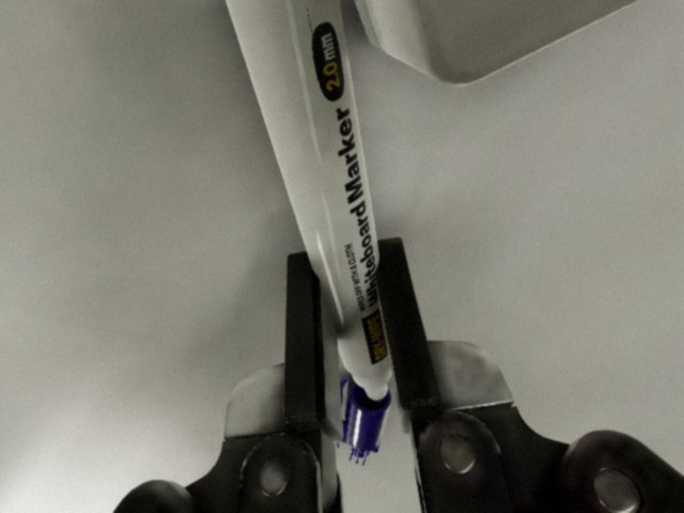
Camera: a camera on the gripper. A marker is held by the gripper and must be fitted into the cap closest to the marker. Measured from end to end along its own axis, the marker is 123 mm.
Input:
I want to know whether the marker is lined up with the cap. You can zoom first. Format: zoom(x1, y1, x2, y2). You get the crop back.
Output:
zoom(330, 310, 500, 480)
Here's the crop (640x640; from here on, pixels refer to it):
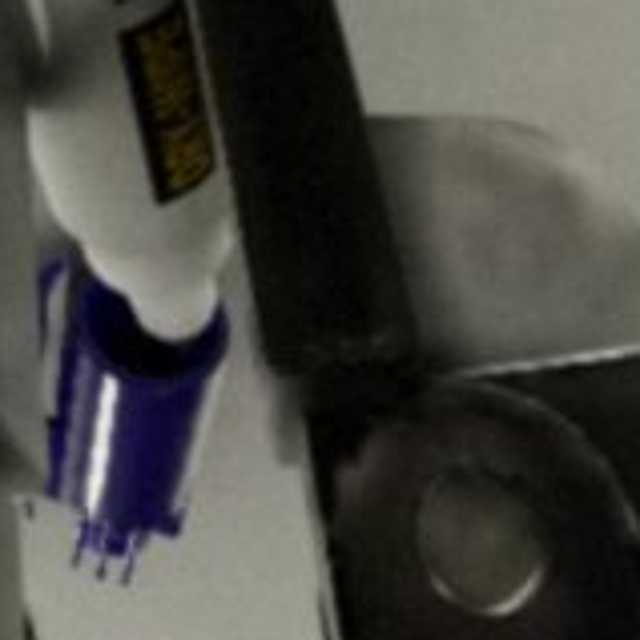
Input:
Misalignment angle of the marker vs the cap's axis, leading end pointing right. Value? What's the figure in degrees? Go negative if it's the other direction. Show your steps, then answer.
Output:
Leading end at [183, 340]
30 mm back along its center line: [139, 155]
If it were straight, that would be at [235, 112]
The difference has a component of 84.1 px left
At about 13.13 px/mm, that's 84.1 / 13.13 = 6.4 mm
Its rear end leans asin(6.4 / 30) = 12° that way, so its leading end points right
Answer: 12
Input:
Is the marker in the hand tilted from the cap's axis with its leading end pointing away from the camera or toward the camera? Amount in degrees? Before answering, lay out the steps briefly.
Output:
Leading end at [183, 340]
30 mm back along its center line: [139, 155]
If it were straight, that would be at [235, 112]
The difference has a component of 53.5 px toward the camera
At about 9.78 px/mm, that's 53.5 / 9.78 = 5.5 mm
Its rear end leans asin(5.5 / 30) = 11° that way, so its leading end points away from the camera
Answer: Away, 11 degrees
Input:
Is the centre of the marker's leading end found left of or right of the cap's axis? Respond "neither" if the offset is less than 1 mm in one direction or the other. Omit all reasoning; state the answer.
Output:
Right
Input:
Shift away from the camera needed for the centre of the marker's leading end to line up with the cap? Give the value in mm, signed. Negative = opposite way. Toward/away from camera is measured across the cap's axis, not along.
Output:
7.3
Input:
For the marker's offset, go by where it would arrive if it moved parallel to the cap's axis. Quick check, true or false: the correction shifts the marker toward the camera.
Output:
False
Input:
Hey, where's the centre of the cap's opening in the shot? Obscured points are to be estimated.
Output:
[153, 318]
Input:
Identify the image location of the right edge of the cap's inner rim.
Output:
[218, 336]
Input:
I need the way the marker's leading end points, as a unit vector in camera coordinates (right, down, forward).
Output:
[0.18, 0.73, 0.65]
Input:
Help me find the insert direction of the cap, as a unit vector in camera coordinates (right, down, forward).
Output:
[-0.07, 0.82, 0.57]
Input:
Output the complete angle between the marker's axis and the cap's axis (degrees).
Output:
16 degrees
